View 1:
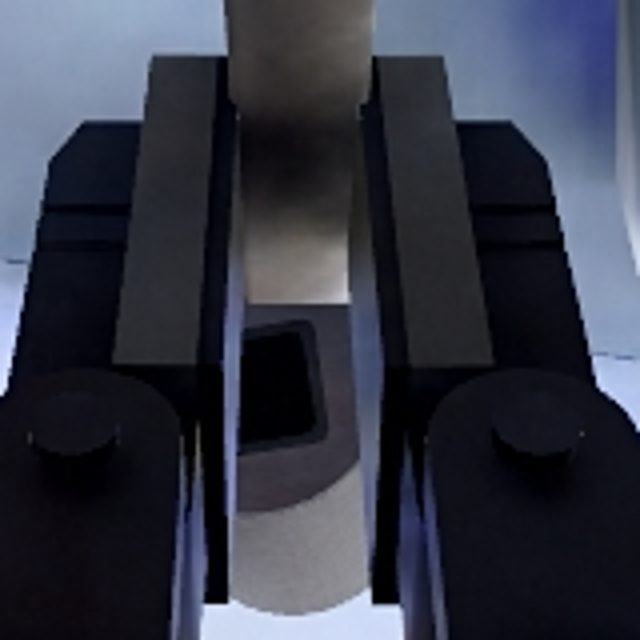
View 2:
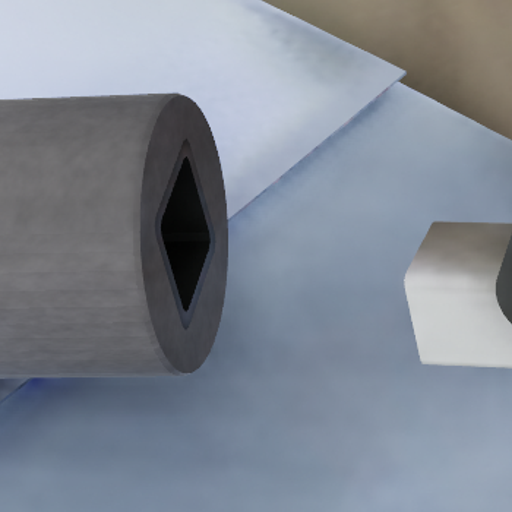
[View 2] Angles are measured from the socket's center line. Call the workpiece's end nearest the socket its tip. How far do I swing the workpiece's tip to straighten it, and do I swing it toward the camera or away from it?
6°, toward the camera

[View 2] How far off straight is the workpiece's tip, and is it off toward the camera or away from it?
6°, away from the camera

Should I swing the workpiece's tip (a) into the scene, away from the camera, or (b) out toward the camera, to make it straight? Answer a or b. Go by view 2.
b

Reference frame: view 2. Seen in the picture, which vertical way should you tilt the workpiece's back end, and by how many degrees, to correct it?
Up, 3°

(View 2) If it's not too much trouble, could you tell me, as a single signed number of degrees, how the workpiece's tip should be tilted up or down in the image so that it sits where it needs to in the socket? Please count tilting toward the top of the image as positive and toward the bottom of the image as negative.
-3°

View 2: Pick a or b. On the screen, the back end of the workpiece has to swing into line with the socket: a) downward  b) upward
b

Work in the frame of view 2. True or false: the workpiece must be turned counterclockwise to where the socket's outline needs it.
True

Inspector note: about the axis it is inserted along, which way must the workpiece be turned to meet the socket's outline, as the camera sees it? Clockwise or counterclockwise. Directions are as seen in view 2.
counterclockwise

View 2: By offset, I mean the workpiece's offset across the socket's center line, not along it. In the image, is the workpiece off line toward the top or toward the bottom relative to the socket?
Toward the bottom

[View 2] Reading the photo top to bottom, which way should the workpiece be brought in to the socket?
Toward the top

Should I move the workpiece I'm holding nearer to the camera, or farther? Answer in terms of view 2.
I should move it farther.
